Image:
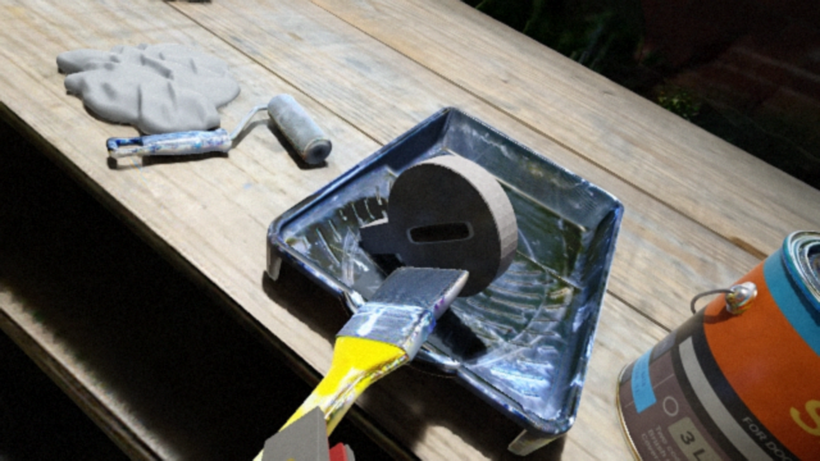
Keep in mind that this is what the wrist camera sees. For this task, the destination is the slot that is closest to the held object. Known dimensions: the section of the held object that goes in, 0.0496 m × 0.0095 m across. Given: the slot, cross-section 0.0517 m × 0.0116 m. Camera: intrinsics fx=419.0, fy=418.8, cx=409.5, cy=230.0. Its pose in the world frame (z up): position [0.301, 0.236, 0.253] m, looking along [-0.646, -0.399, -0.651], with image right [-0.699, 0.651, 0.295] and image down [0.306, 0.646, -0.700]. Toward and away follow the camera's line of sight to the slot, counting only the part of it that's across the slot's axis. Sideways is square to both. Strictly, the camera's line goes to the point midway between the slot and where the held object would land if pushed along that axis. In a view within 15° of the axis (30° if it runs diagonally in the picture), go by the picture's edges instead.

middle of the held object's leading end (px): [432, 270]
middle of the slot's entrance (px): [437, 233]
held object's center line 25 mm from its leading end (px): [412, 296]
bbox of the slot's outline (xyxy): [410, 222, 468, 242]
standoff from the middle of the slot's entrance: 27.1 mm
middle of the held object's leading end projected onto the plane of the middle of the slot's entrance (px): [459, 253]
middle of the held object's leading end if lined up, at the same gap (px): [410, 248]
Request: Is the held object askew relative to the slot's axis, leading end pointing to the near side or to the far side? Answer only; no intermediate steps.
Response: far side
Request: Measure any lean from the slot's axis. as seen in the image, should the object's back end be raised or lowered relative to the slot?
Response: it should be raised.
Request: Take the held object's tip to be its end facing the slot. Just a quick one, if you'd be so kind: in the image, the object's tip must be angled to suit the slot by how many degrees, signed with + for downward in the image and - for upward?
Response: +13°
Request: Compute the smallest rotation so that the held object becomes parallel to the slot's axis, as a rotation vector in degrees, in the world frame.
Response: [0, -2, -14]
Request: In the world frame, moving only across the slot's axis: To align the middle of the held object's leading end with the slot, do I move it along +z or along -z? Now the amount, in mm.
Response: +z, 1.1 mm
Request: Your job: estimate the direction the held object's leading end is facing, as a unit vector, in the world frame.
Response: [-0.96, -0.29, 0.03]
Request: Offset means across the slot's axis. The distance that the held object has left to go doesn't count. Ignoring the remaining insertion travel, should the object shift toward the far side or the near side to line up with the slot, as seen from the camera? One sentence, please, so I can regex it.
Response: It should shift toward the far side.
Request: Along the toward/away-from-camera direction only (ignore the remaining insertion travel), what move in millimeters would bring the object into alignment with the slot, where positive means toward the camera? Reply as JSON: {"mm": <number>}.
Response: {"mm": -7.0}
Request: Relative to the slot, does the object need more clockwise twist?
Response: No.
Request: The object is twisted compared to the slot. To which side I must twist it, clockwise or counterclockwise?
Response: Counterclockwise
